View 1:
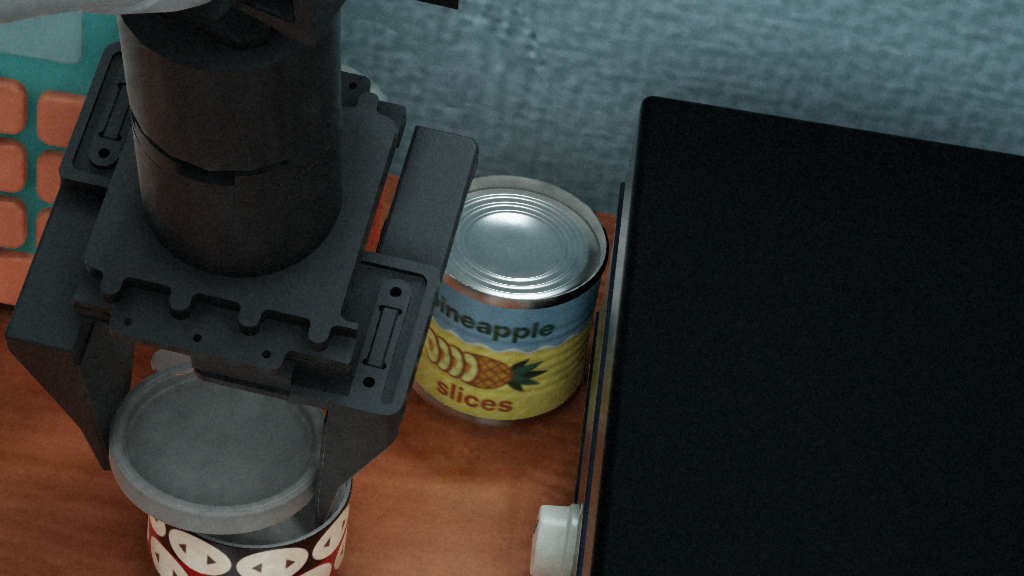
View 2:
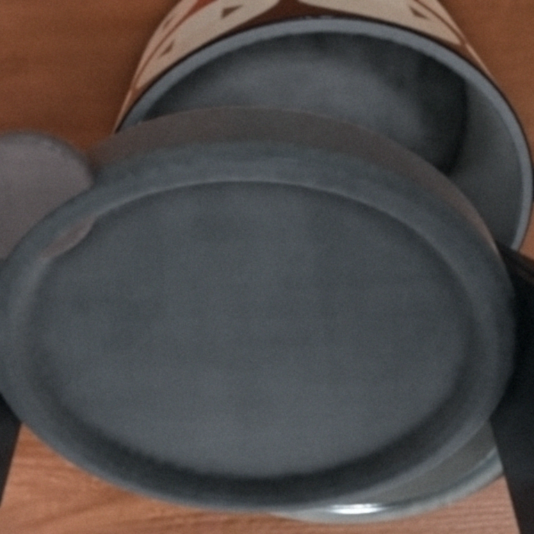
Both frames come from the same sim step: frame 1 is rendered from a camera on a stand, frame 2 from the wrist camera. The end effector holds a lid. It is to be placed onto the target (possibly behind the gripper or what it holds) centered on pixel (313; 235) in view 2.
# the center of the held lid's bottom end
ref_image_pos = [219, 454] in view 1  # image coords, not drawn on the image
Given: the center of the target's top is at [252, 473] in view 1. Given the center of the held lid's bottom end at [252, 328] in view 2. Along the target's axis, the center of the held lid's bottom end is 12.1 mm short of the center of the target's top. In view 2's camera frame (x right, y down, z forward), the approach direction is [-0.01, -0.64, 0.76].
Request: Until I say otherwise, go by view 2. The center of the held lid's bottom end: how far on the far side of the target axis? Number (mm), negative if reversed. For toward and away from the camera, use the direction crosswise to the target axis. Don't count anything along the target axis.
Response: 6.6
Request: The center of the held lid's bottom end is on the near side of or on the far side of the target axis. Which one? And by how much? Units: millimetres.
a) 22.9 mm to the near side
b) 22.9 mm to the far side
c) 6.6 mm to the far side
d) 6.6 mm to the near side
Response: c
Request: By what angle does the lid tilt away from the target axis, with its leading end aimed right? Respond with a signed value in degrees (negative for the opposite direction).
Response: 1
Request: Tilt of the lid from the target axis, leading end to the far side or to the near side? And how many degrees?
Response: 0°
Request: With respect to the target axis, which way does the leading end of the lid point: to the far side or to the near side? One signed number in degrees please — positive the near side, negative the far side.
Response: 0
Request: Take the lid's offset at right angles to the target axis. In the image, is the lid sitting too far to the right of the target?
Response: No
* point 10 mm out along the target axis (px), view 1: [253, 451]
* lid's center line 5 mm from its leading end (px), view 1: [220, 443]
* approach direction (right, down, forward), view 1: [-0.12, 0.73, 0.67]
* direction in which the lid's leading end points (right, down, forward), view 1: [-0.11, 0.74, 0.67]
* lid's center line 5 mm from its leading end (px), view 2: [251, 356]
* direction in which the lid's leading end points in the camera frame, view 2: [0.01, -0.64, 0.77]
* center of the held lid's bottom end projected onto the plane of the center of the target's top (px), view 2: [253, 272]
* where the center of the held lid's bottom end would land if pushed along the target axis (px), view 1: [217, 481]
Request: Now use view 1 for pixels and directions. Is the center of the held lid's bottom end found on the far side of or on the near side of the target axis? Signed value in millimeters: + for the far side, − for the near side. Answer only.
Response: -4.6
